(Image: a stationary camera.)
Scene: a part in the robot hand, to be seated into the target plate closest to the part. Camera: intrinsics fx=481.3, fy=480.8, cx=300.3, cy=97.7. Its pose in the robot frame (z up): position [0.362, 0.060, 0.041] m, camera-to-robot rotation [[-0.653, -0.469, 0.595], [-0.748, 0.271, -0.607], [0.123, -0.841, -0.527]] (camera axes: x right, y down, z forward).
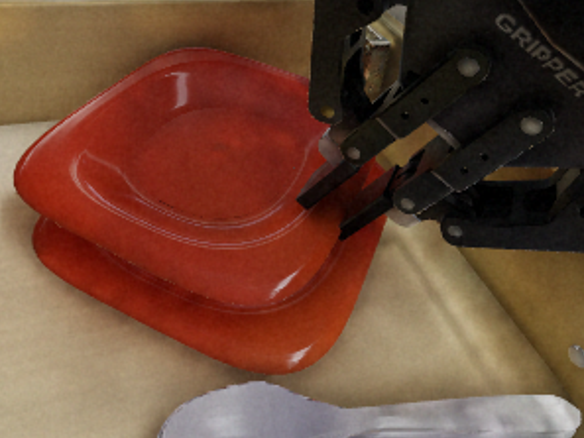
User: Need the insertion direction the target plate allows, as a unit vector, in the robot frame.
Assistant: [0.00, 0.00, -1.00]
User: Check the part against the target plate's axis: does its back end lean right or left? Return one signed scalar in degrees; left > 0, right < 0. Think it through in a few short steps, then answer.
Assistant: Bottom at (218, 157)
10 mm back along its center line: (218, 143)
If it were straight, that would be at (218, 142)
The difference has a component of 0.7 px left
At about 1.99 px/mm, that's 0.7 / 1.99 = 0.4 mm
Its back end leans asin(0.4 / 10) = 2° that way, so its bottom points right
Answer: 2
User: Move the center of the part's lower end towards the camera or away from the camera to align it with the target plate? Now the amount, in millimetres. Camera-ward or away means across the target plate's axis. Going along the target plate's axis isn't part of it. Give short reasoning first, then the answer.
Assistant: Bottom at (218, 157), target plate at (233, 193)
Gap along the axis ≈ 20.3 mm
Pushed straight in, it lands at (217, 186)
Its miss has a component of 6.8 px away from the camera
Scale that way ≈ 1.29 px/mm
Offset = 6.8 / 1.29 = 5.3 mm
Answer: 5.3 mm towards
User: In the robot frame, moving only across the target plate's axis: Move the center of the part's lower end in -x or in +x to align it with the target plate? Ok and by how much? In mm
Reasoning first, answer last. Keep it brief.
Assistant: Move right ≈ 8.9 mm, along [-0.58, -0.81, 0.00]
Move away from the camera ≈ -5.2 mm, along [0.81, -0.58, 0.00]
x: 8.9 × -0.58 + -5.2 × 0.81 = -9.4 mm
Answer: 9.4 mm -x
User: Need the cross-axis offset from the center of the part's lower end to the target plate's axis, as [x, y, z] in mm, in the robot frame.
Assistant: [-9.5, -4.2, 0.0]
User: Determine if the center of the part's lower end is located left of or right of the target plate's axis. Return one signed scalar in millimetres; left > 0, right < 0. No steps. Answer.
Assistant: 8.9
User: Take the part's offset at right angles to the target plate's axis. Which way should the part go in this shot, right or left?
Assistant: It should go right.
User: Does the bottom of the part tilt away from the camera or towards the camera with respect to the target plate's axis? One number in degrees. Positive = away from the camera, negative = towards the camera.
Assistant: 4
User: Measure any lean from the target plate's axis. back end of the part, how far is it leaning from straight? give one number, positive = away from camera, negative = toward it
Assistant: -4°
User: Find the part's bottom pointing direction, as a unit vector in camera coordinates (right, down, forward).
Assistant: [-0.10, 0.80, 0.59]
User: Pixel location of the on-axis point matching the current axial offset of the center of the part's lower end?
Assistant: (235, 164)
